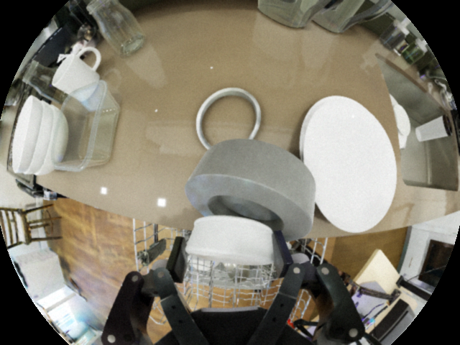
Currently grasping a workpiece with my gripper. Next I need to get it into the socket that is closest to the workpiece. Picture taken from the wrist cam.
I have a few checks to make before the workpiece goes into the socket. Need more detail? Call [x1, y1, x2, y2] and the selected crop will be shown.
[180, 170, 320, 310]
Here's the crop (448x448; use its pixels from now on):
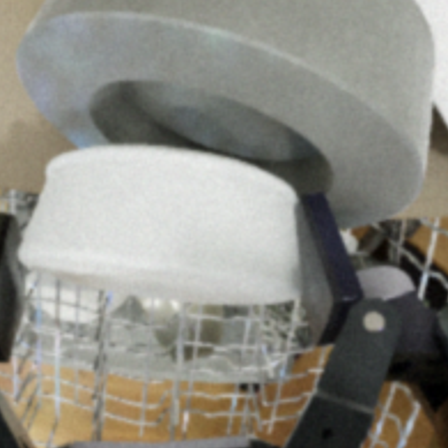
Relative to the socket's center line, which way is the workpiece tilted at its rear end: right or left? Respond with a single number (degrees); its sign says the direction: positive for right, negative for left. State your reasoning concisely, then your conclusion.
Leading end at (171, 187)
20 mm back along its center line: (161, 258)
If it were straight, that would be at (144, 254)
The difference has a component of 17.5 px right
At about 3.82 px/mm, that's 17.5 / 3.82 = 4.6 mm
Its rear end leans asin(4.6 / 20) = 13° that way, so its leading end points left
=> 13
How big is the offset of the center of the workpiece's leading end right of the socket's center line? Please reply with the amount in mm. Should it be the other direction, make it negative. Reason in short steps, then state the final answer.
Leading end at (171, 187), socket at (206, 154)
Gap along the axis ≈ 13.0 mm
Pushed straight in, it lands at (187, 147)
Its miss has a component of 20.1 px left
Scale that way ≈ 3.51 px/mm
Offset = 20.1 / 3.51 = 5.7 mm
=> -5.7
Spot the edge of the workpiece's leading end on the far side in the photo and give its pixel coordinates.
(163, 215)
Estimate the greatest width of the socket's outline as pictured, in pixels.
258 px
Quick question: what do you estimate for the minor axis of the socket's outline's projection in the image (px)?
98 px
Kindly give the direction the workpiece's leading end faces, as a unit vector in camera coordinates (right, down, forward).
[0.13, -0.79, 0.59]
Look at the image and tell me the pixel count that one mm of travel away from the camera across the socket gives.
1.3
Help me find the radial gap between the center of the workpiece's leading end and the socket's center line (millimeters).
5.7 mm
